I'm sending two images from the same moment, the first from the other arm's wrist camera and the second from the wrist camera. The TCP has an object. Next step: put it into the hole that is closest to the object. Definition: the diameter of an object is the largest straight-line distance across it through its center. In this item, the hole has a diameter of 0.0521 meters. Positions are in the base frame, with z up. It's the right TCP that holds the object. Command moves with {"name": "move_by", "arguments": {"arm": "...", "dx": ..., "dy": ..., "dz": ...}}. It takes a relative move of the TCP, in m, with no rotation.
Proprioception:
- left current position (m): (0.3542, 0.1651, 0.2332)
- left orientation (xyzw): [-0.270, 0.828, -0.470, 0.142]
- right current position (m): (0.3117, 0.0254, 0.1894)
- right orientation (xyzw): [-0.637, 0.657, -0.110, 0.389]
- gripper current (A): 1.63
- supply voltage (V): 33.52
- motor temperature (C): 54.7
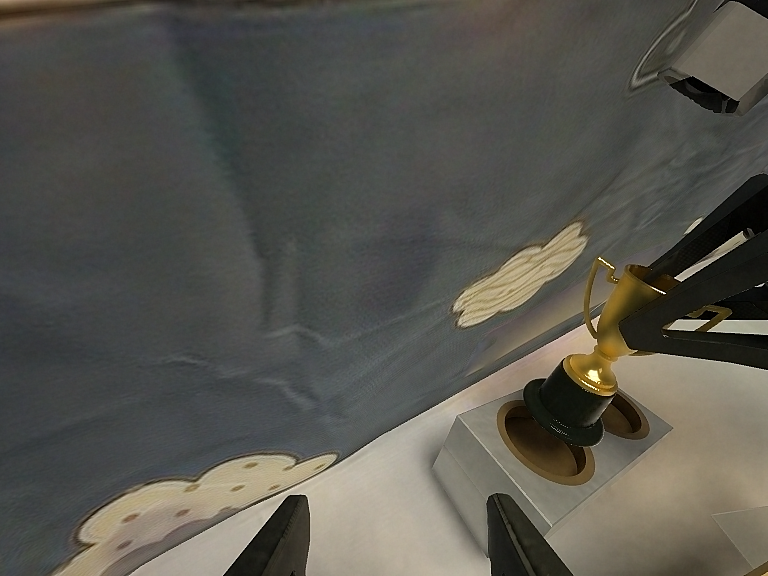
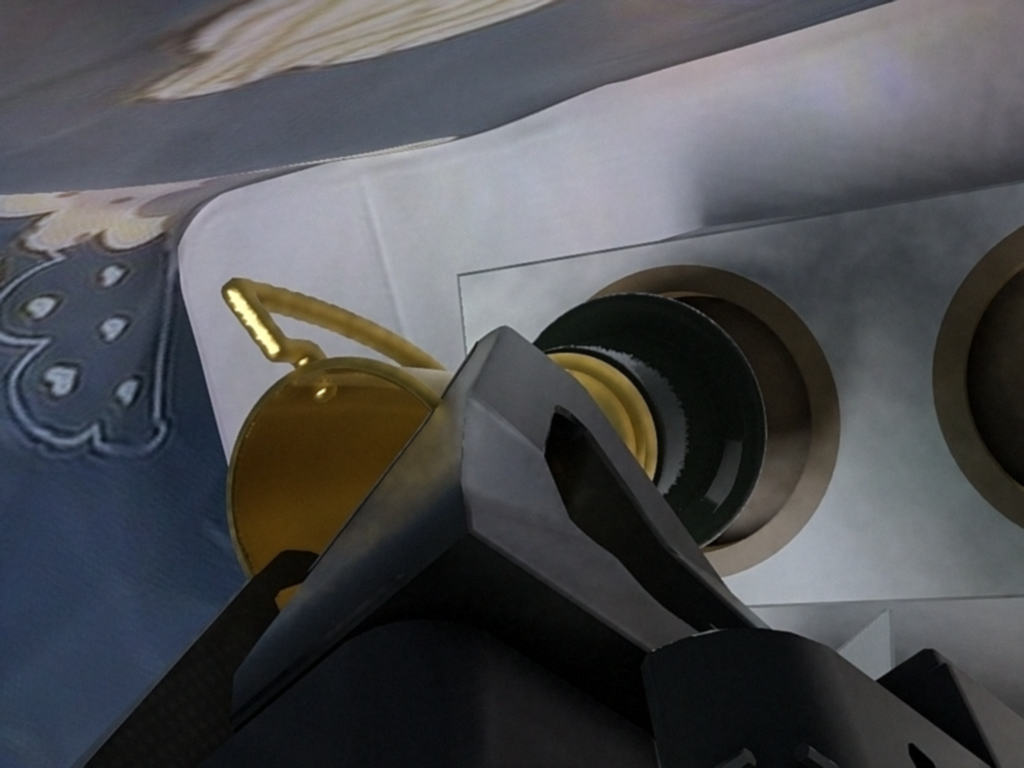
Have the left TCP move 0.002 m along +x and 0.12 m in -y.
{"name": "move_by", "arguments": {"arm": "left", "dx": 0.0020, "dy": -0.1200, "dz": 0.0000}}
